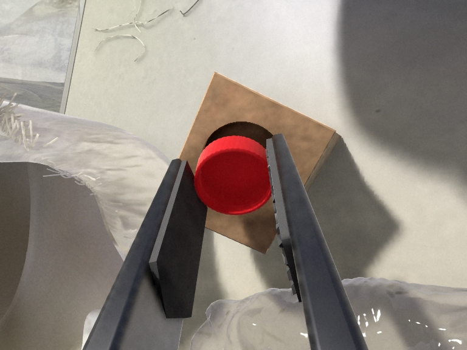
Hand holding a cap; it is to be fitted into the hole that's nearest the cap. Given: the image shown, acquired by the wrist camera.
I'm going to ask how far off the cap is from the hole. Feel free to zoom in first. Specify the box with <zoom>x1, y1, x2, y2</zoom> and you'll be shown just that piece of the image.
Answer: <zoom>170, 60, 350, 240</zoom>
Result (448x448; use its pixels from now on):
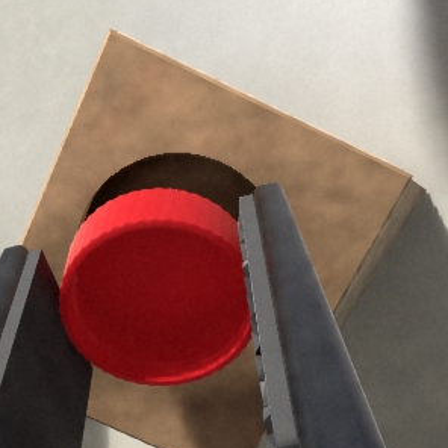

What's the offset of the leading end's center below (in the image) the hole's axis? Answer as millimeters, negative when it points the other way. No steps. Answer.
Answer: 0.0

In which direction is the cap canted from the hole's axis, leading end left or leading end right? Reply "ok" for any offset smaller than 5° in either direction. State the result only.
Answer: ok

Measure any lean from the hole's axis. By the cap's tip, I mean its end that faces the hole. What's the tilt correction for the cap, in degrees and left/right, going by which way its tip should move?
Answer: 2° right

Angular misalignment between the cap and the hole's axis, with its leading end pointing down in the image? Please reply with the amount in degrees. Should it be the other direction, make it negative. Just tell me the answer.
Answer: -16

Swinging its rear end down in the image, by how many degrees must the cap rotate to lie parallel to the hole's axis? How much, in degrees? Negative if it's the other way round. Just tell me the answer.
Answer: -16

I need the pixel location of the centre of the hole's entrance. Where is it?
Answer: [177, 256]

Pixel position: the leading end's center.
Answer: [161, 269]

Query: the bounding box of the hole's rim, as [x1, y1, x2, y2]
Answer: [75, 152, 281, 353]

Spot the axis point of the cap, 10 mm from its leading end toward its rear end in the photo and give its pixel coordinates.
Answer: [159, 304]

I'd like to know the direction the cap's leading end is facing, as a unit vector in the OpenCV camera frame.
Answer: [0.02, -0.54, 0.84]

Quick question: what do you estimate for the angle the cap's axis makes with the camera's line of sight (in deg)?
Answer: 31°

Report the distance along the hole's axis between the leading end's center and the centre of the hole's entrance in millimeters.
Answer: Can't tell exactly when looking along the axis: roughly 5 to 19 mm. A side view would settle it.

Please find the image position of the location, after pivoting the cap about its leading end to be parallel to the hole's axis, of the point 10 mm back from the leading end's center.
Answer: [156, 287]

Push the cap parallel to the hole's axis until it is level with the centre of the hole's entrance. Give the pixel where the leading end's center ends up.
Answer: [164, 256]
